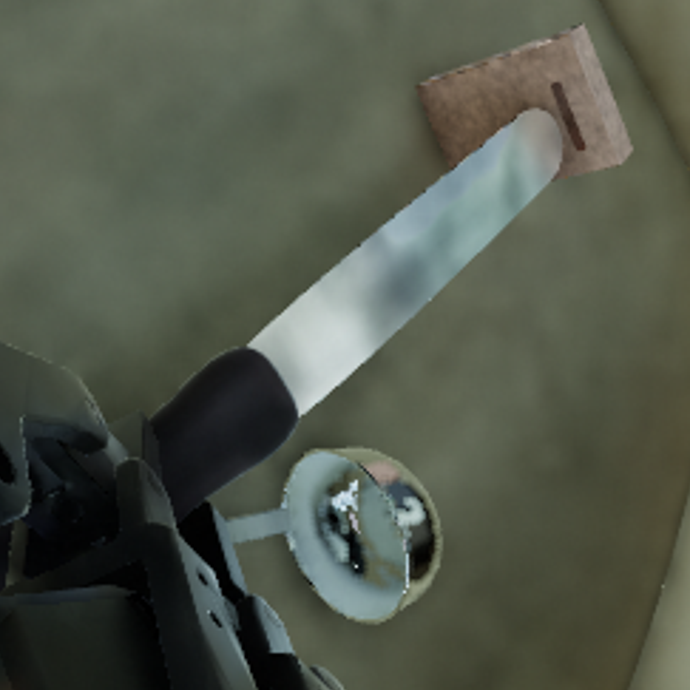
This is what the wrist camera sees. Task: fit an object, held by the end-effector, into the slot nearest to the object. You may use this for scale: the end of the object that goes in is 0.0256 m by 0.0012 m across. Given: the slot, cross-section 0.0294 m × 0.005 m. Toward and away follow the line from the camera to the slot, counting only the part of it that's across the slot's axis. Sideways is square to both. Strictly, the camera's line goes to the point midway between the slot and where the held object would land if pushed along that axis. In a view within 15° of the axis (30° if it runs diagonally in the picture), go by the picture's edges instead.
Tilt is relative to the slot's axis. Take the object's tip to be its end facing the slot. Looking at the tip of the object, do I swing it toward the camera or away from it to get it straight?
Away

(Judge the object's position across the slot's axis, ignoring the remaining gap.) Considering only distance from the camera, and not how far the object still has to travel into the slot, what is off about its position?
It is too far from the camera

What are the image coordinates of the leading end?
(557, 127)

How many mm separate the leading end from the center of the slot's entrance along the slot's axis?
1 mm

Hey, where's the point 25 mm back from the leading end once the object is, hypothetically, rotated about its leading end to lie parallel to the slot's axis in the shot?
(530, 152)

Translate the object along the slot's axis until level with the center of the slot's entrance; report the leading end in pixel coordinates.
(558, 126)
